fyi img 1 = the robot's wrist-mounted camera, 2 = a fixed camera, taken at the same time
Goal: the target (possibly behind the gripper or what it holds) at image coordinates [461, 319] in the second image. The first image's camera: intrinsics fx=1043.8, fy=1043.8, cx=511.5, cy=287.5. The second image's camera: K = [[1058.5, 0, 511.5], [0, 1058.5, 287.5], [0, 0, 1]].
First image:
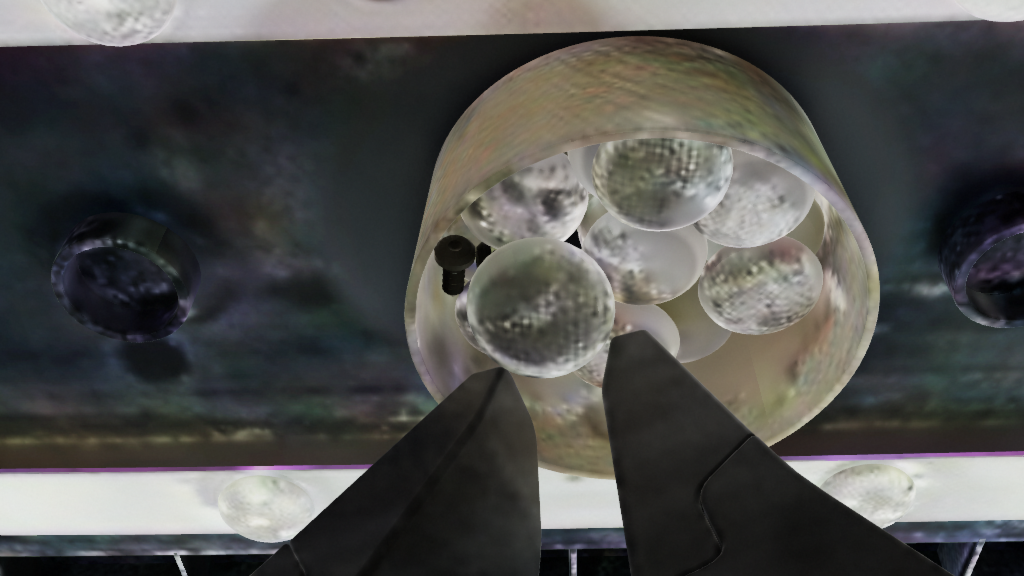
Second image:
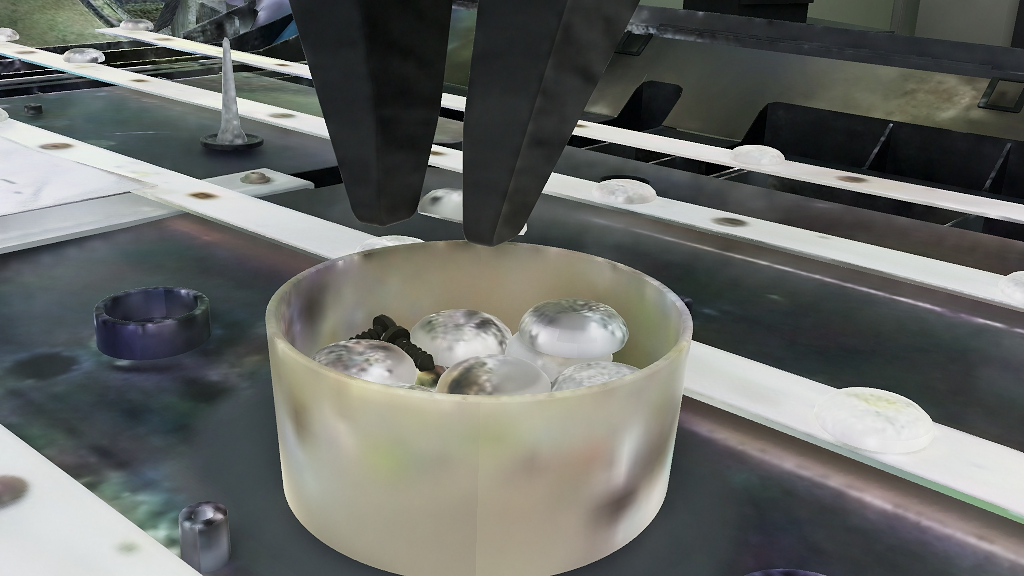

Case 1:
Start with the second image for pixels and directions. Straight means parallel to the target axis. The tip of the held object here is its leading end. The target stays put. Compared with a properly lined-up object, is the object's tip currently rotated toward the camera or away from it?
The tip is rotated 18.8° toward the camera.
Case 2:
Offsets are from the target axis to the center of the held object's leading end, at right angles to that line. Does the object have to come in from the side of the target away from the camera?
No
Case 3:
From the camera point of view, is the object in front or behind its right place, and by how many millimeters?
In front, 1.9 mm
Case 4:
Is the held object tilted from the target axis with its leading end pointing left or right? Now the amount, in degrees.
10.7° left
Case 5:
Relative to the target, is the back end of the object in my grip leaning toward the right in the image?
Yes
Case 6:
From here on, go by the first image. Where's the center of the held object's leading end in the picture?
[540, 305]
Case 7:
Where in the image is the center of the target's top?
[522, 215]
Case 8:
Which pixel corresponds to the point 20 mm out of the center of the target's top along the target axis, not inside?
[520, 331]
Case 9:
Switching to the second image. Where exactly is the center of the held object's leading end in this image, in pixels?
[471, 223]
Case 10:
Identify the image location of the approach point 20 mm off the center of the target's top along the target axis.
[464, 188]
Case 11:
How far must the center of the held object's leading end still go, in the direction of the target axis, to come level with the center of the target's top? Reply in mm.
15.3 mm
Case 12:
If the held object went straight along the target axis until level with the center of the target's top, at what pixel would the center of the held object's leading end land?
[468, 324]
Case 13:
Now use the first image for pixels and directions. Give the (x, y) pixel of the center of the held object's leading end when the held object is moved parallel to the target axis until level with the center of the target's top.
[540, 219]
